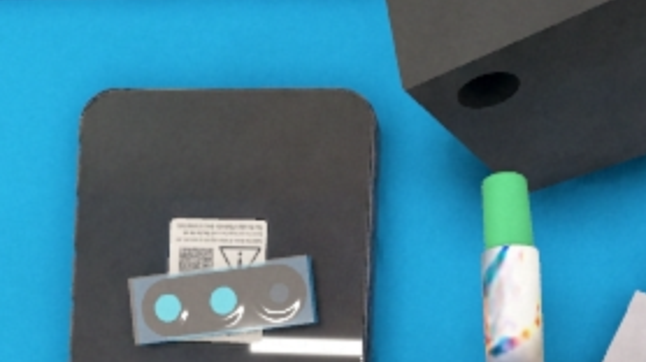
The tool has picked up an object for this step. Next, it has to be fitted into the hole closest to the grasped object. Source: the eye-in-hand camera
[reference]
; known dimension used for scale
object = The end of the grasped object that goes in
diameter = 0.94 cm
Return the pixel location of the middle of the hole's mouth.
(488, 91)
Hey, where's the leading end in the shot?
(504, 178)
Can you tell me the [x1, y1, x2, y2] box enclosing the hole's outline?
[457, 72, 519, 108]
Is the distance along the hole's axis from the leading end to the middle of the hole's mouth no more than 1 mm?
no
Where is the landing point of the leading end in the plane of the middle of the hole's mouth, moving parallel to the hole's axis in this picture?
(486, 85)
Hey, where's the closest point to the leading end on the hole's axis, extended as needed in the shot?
(505, 182)
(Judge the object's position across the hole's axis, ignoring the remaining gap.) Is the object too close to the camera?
Yes.
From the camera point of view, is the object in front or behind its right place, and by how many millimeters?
In front, 1.8 mm
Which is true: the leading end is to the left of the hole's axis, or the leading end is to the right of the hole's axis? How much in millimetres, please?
left, 0.1 mm
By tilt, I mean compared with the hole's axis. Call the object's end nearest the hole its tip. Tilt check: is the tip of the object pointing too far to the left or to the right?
right
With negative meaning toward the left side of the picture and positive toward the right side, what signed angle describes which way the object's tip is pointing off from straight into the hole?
+8°
